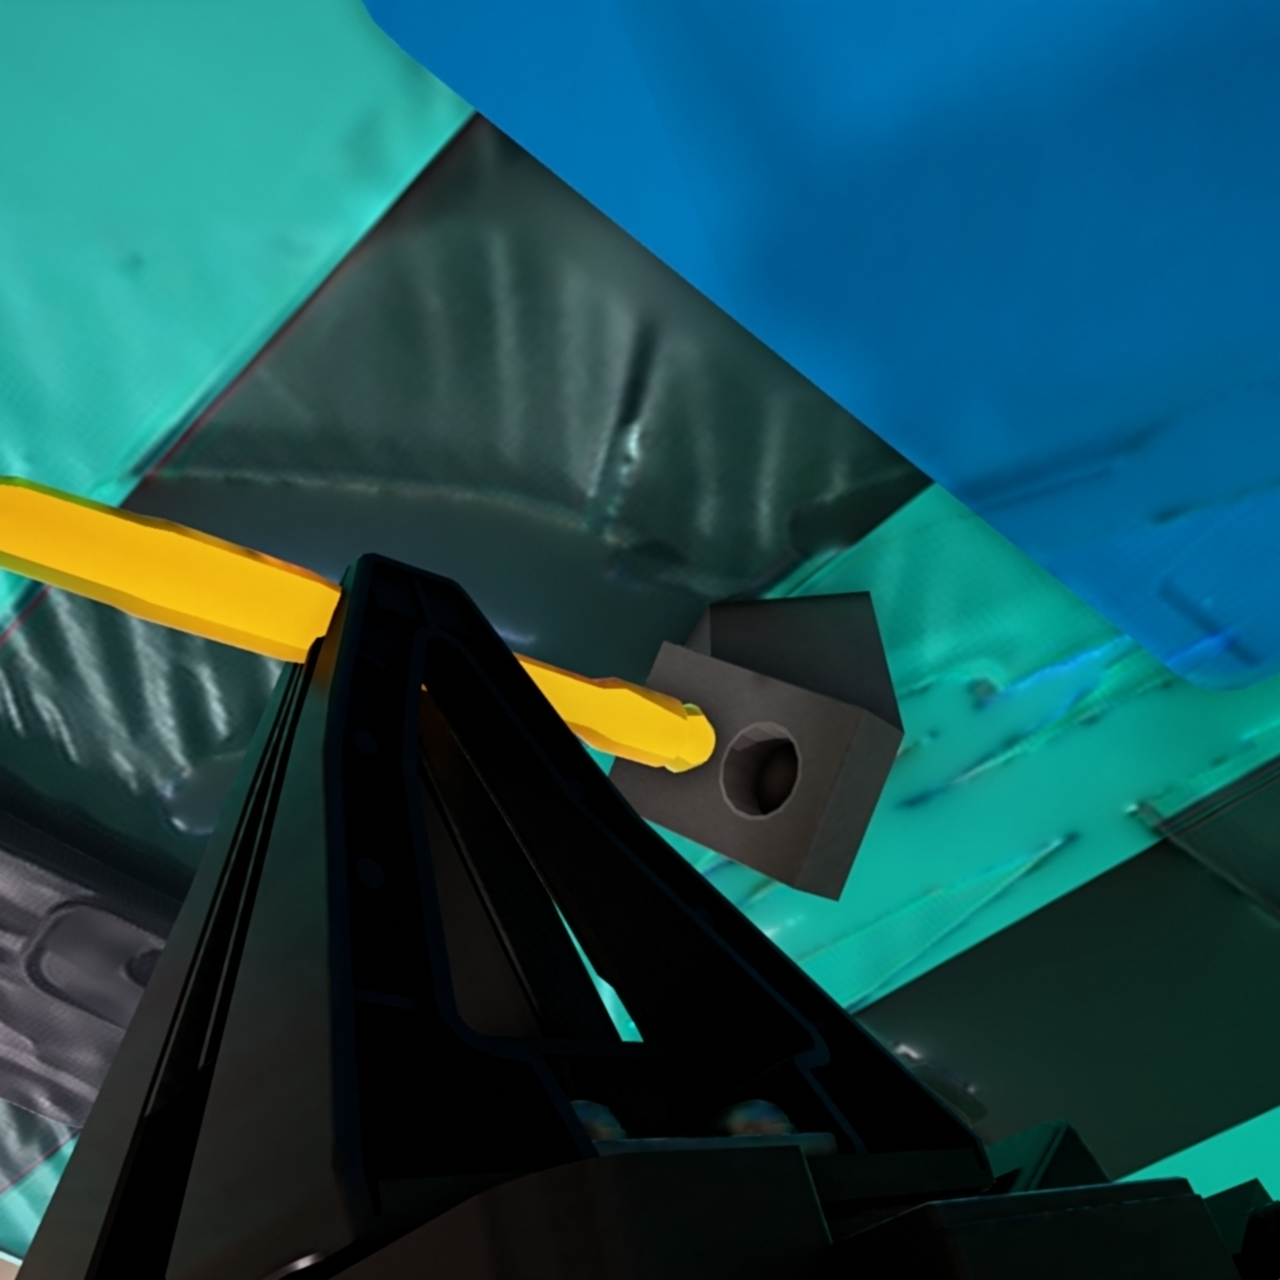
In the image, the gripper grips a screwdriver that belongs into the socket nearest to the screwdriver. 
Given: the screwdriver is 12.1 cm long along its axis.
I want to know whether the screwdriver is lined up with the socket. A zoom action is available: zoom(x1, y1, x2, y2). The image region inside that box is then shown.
zoom(530, 550, 870, 890)
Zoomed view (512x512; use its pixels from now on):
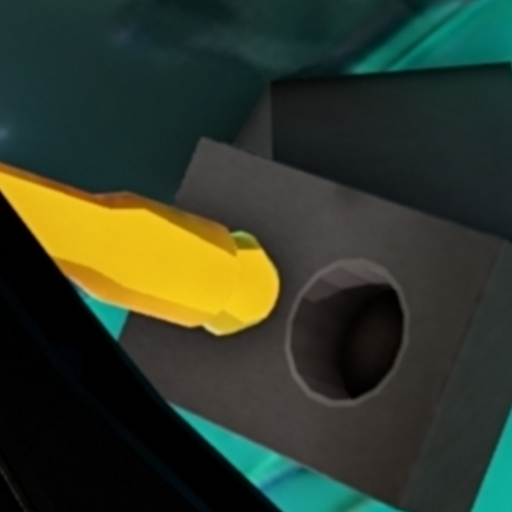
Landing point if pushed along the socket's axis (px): [307, 313]
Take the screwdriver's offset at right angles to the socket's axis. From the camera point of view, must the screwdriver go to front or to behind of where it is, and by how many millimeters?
To front, 4.6 mm
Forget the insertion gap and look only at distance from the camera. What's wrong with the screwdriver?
Too far from the camera.
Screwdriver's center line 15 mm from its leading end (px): [137, 252]
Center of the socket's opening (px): [346, 331]
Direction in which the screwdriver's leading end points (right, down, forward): [0.72, 0.27, 0.64]
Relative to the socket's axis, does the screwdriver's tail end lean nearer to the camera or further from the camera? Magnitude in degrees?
13.2° further
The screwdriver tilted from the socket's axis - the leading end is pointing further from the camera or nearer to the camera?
Nearer
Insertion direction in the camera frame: [0.54, 0.29, 0.79]
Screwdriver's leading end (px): [257, 291]
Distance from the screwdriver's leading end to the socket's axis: 4.6 mm
